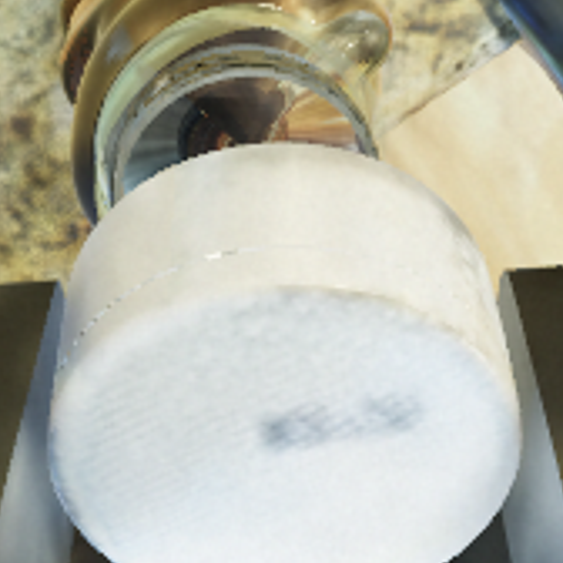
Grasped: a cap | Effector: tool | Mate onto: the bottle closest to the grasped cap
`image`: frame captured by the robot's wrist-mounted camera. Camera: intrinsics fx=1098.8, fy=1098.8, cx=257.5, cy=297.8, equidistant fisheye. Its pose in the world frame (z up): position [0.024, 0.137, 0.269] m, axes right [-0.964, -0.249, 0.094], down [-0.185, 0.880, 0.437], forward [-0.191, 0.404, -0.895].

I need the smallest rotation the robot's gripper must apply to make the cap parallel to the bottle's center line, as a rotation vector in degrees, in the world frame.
[13, -1, 0]

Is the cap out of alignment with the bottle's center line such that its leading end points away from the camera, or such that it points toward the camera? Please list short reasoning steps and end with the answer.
Leading end at (279, 328)
10 mm back along its center line: (283, 400)
If it were straight, that would be at (292, 381)
The difference has a component of 17.8 px away from the camera
At about 9.71 px/mm, that's 17.8 / 9.71 = 1.8 mm
Its rear end leans asin(1.8 / 10) = 10° that way, so its leading end points toward the camera
Answer: Toward

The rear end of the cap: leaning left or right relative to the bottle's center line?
Left

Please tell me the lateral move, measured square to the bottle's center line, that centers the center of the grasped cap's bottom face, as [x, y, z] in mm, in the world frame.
[0.1, -0.2, 0.0]

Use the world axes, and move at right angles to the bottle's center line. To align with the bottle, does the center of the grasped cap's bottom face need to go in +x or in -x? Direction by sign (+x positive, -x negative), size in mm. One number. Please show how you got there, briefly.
Move right ≈ 0.0 mm, along [-0.89, -0.45, 0.00]
Move away from the camera ≈ -0.3 mm, along [-0.45, 0.89, 0.00]
x: 0.0 × -0.89 + -0.3 × -0.45 = 0.1 mm
Answer: 0.1

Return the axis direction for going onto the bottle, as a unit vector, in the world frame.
[0.00, 0.00, -1.00]

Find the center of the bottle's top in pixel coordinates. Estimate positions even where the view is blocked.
(248, 200)

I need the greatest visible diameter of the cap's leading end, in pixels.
427 px

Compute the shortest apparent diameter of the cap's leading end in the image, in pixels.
333 px

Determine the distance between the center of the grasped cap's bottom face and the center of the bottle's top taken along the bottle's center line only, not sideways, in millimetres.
33.5 mm

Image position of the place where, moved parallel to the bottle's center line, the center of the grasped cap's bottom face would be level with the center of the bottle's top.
(249, 202)
